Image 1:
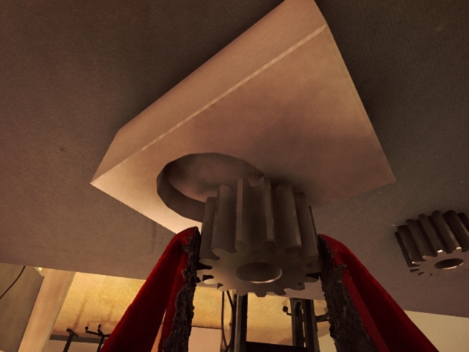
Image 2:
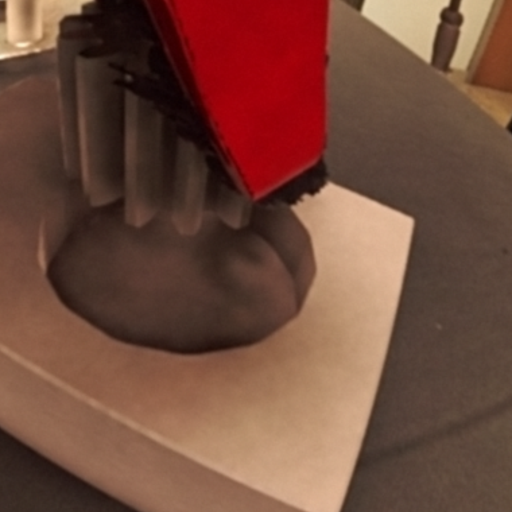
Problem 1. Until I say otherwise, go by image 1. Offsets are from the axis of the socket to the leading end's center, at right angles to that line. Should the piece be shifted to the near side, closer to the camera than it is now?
Yes

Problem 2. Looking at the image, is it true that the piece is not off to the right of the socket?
No

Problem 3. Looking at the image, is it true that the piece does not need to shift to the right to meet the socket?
Yes

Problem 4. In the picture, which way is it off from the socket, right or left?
right

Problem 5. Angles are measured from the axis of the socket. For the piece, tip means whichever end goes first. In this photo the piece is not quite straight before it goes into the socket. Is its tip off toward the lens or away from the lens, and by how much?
Away from the lens, 3°

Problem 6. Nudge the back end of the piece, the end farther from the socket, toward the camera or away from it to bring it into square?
Away from it

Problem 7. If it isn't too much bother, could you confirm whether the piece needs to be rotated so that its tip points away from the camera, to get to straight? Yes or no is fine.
No
